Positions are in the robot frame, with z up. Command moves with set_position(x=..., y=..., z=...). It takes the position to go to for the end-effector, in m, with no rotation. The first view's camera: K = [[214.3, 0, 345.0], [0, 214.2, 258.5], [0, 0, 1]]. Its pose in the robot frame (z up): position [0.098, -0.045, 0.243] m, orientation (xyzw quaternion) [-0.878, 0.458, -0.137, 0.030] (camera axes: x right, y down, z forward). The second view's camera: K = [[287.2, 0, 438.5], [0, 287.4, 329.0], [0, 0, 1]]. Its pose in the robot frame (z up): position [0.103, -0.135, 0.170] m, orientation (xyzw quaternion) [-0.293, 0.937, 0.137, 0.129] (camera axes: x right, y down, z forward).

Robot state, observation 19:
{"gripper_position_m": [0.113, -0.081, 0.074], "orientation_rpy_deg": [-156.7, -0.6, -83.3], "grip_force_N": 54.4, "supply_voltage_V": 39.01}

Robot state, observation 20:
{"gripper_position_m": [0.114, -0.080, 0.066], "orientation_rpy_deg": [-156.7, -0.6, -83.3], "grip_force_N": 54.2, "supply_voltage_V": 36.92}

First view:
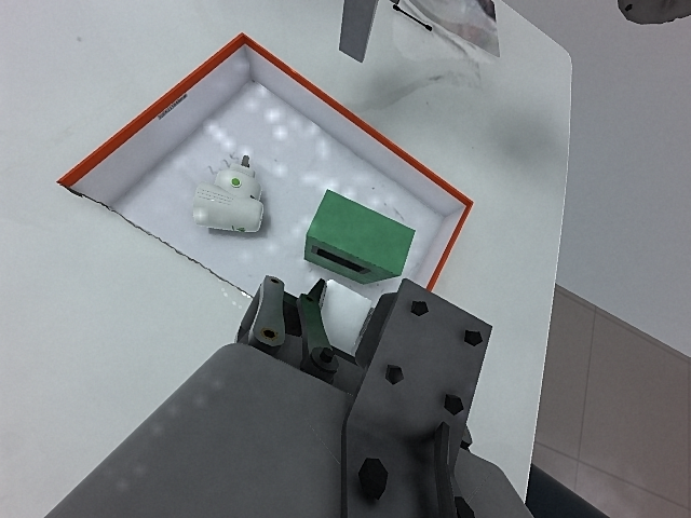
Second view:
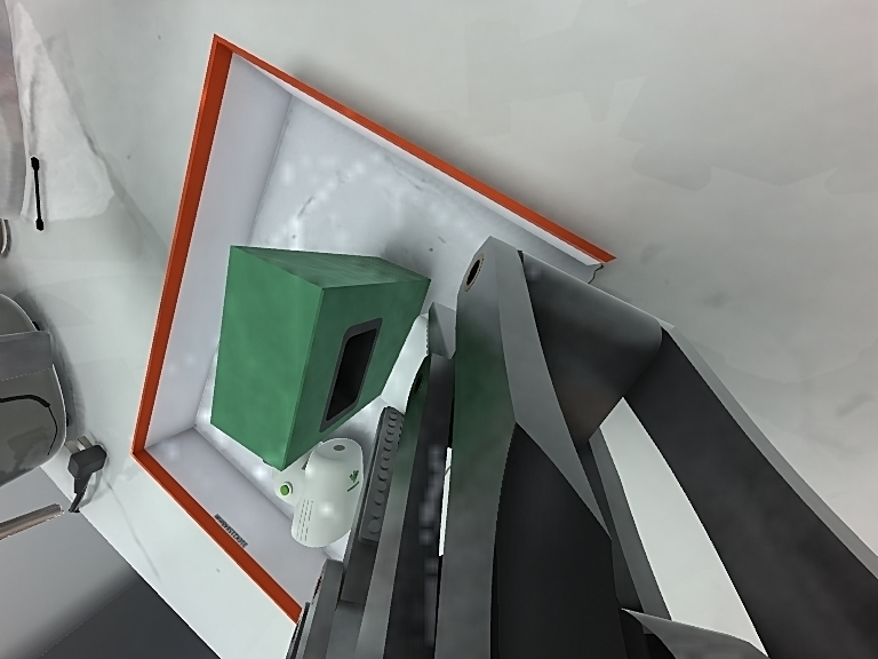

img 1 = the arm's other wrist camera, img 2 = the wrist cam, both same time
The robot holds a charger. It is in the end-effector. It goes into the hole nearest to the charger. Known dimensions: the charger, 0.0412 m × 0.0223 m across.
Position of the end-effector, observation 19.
[0.113, -0.081, 0.074]
